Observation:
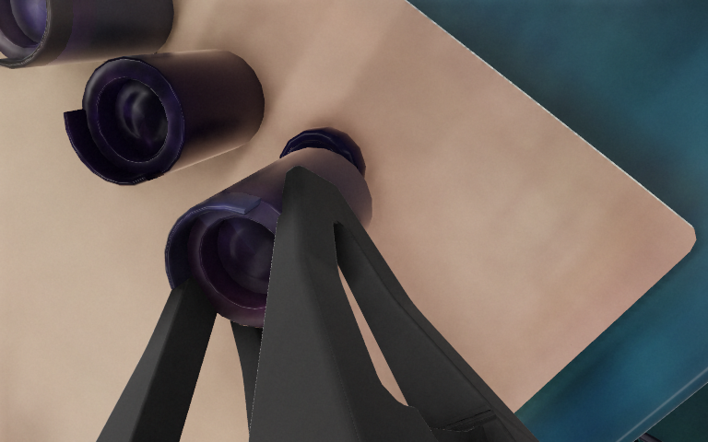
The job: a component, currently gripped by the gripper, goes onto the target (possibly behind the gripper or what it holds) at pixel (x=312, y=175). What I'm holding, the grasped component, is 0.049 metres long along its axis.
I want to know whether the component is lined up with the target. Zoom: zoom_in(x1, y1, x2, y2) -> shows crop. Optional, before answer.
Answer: zoom_in(190, 80, 460, 350)
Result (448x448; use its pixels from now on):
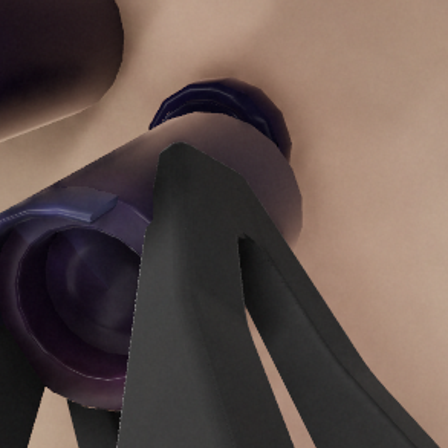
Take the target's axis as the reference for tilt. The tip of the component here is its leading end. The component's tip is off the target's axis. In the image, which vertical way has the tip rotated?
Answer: Up
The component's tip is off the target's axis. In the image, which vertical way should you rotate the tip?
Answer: Down
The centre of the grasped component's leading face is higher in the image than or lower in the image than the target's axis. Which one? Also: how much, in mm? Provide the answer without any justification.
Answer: Lower, 4.6 mm
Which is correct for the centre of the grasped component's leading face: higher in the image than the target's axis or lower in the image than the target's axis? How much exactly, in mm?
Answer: Lower, 4.6 mm
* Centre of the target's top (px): [203, 158]
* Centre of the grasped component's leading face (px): [214, 203]
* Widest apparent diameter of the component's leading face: 189 px
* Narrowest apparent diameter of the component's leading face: 165 px
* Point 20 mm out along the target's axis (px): [154, 188]
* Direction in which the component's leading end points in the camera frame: [0.31, -0.32, 0.89]
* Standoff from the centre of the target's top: 10.3 mm
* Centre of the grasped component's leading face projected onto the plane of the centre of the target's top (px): [236, 187]
